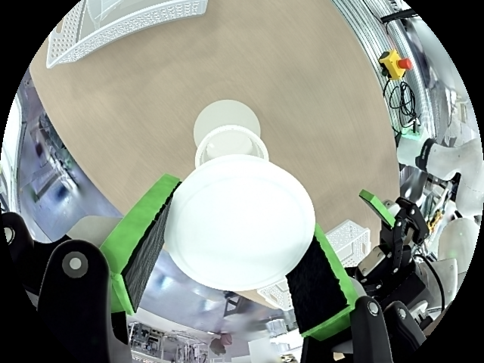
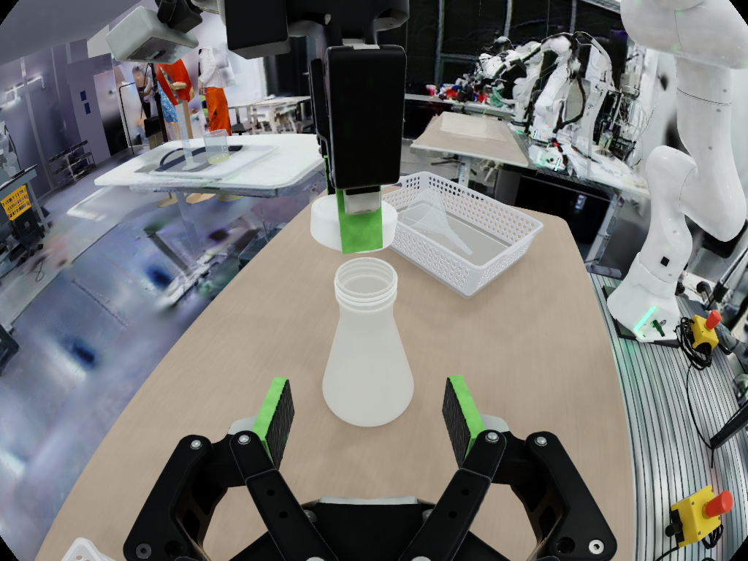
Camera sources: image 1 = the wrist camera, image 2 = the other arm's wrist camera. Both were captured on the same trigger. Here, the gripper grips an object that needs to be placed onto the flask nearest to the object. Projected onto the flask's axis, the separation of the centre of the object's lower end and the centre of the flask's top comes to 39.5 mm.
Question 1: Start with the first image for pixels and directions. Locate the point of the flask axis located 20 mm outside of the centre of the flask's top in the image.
(234, 178)

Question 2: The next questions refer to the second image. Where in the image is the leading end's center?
(352, 233)

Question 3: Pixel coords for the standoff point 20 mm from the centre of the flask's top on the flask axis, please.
(365, 252)

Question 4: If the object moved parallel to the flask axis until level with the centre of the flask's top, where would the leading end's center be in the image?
(354, 279)

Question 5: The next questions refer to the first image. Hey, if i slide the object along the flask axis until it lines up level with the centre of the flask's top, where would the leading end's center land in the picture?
(232, 180)

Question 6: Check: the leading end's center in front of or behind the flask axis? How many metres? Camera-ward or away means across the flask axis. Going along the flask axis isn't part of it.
Behind, 0.0103 m

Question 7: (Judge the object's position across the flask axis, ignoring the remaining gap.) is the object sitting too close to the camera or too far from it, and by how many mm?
too far from the camera, 10.3 mm

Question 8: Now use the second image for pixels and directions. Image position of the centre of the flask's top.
(365, 274)

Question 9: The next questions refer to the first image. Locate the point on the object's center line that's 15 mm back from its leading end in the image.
(241, 237)

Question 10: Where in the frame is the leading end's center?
(237, 218)

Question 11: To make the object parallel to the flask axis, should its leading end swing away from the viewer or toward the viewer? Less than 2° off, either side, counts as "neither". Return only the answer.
Toward

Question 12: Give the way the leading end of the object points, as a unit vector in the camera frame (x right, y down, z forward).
[-0.10, -0.25, 0.96]

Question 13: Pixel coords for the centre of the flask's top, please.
(232, 165)
